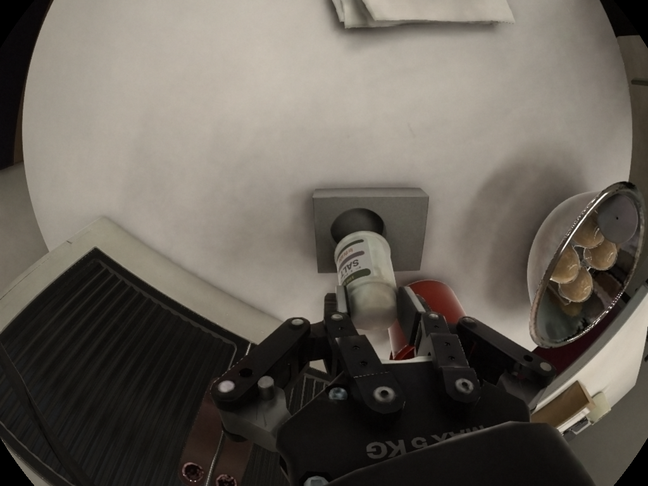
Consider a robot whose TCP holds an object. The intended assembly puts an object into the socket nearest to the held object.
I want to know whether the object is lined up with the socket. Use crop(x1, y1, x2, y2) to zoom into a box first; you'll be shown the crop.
crop(260, 210, 450, 400)
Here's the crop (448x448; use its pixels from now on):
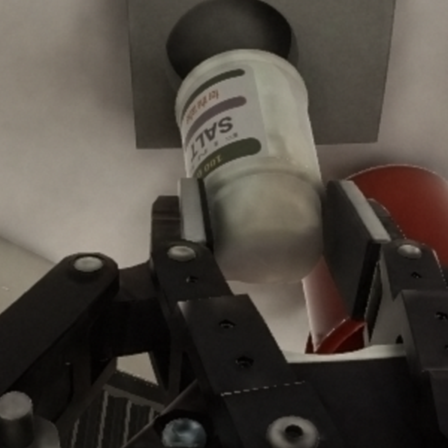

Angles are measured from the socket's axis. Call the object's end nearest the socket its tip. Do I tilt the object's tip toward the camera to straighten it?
No.

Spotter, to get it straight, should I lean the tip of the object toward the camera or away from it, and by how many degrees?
Away from the camera, 8°

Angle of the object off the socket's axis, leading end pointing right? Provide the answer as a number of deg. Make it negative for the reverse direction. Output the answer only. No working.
-1

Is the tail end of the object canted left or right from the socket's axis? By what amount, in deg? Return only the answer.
Right, 1°

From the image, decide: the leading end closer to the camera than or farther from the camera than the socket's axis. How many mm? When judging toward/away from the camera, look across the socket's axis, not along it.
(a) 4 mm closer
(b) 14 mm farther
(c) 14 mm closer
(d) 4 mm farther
b

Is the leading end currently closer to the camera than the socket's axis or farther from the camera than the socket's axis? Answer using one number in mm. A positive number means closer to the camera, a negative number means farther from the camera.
-14
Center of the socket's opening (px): [231, 59]
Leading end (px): [241, 103]
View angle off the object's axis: 38°
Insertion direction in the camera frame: [0.05, -0.45, 0.89]
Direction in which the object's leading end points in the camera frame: [-0.01, -0.57, 0.82]
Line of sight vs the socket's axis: 26°
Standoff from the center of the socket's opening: 6 mm
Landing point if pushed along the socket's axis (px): [239, 95]
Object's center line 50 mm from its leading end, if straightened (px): [255, 194]
